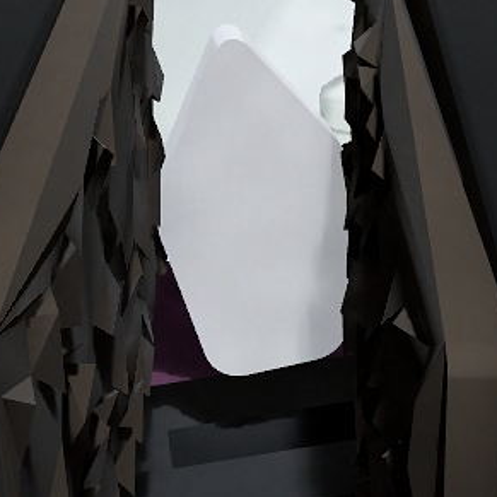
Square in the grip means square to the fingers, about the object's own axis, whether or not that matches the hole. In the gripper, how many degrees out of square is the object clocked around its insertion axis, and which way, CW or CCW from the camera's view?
8° CCW
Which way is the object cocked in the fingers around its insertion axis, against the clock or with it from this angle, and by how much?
Against the clock, 8°
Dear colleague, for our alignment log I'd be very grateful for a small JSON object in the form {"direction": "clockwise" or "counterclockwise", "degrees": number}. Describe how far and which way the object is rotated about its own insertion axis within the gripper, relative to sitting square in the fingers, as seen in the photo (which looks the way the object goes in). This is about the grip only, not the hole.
{"direction": "counterclockwise", "degrees": 8}
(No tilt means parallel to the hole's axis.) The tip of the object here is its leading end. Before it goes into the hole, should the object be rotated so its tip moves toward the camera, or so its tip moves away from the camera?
It should be rotated so its tip moves toward the camera.
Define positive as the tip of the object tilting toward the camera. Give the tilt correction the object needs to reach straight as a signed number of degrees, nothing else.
6
